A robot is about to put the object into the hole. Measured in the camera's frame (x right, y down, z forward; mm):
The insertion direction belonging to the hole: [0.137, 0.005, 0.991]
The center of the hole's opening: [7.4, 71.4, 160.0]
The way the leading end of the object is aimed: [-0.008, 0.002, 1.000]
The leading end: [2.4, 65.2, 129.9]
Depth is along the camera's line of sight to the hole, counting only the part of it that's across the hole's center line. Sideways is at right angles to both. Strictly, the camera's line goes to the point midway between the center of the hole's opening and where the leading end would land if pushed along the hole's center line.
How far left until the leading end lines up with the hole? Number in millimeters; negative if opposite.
-2
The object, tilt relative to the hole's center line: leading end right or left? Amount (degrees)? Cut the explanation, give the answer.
Left, 8.2 degrees
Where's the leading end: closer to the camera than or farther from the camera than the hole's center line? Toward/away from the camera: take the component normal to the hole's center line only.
Closer
